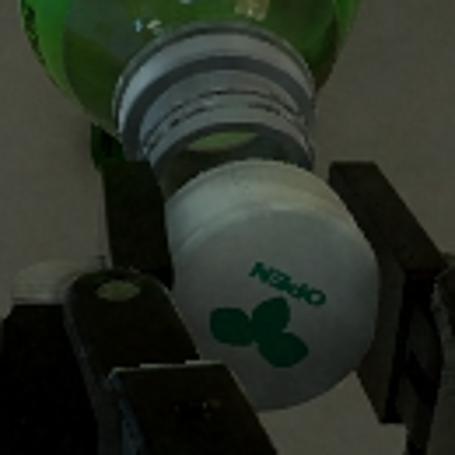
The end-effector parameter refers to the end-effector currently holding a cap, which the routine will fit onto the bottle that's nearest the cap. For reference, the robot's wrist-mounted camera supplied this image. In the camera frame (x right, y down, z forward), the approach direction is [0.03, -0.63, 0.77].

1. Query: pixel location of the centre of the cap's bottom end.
(249, 259)
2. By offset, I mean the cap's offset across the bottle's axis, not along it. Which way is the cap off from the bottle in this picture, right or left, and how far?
Right, 1.0 mm
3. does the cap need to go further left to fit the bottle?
yes
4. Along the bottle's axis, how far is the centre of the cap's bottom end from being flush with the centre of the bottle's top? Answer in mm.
15.0 mm
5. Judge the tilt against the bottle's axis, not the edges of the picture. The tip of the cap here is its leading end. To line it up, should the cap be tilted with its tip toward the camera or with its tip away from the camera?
Tilt it 20° with its tip toward the camera.
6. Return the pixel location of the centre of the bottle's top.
(230, 189)
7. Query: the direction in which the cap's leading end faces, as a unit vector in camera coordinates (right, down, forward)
[0.03, -0.31, 0.95]
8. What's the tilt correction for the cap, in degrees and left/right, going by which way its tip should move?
5° right
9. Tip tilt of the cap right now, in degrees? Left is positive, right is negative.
+5°
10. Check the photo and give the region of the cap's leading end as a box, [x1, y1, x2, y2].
[142, 156, 354, 356]
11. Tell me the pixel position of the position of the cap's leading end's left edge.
(143, 282)
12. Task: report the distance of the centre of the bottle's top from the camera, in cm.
17.6 cm
